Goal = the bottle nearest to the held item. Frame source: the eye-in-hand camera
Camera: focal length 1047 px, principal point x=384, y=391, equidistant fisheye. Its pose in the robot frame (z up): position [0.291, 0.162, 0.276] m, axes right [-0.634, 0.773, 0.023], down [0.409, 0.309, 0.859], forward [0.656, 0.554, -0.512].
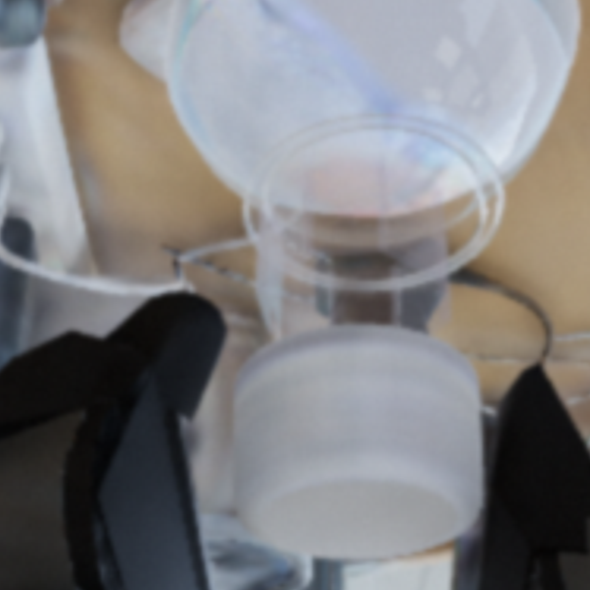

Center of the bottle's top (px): x=355, y=306
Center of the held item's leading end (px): x=356, y=389
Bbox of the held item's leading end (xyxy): [234, 322, 478, 443]
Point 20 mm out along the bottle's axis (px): x=356, y=454
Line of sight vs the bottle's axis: 55 deg
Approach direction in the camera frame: [-0.02, -0.86, 0.51]
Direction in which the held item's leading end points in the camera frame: [-0.03, -0.87, 0.49]
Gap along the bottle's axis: 7.4 mm
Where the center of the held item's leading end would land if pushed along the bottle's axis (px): x=356, y=339

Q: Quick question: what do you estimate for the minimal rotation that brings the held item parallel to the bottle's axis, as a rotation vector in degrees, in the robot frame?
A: [1, -1, 0]

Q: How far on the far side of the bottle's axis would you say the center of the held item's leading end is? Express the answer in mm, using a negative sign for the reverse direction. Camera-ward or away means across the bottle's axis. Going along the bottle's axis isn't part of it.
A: 7.1

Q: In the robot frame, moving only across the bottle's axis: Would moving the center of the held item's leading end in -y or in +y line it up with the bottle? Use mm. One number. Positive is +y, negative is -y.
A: -4.5

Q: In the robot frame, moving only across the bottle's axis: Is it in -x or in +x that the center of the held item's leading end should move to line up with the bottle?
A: -x

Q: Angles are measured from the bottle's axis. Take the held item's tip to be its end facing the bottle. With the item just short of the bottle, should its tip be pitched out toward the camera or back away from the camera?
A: Back away from the camera

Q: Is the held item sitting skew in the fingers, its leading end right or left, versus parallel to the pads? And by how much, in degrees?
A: 0 deg
